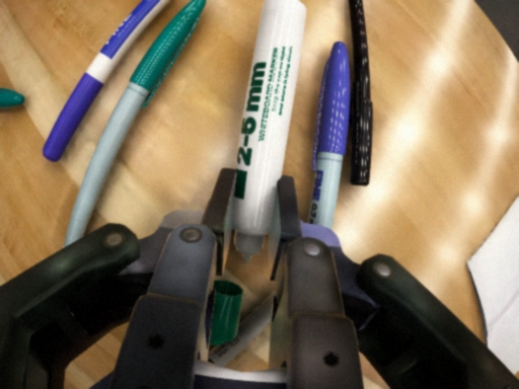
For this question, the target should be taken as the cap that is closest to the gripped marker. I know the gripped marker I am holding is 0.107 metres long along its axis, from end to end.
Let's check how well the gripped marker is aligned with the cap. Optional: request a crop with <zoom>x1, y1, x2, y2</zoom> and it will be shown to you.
<zoom>160, 160, 330, 330</zoom>
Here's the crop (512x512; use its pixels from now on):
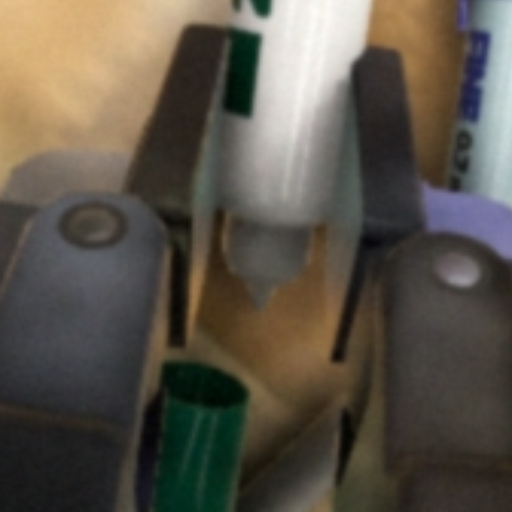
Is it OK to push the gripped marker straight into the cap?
No. Tilt the gripped marker's rear end 5° to the right and 8° away from the viewer, pivoting on its leading end. Move the gripped marker 5.7 mm to the left and 3.3 mm toward the viewer. Then slide it straight in.
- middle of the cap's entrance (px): [197, 384]
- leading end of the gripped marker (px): [258, 309]
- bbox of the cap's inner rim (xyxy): [147, 361, 246, 408]
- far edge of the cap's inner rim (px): [203, 365]
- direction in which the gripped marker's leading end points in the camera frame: [-0.15, 0.97, 0.19]
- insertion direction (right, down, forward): [-0.24, 0.97, 0.06]
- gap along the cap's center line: 11.9 mm
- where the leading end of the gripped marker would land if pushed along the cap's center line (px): [239, 384]
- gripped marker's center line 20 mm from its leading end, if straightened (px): [293, 171]
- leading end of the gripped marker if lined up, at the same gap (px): [215, 306]
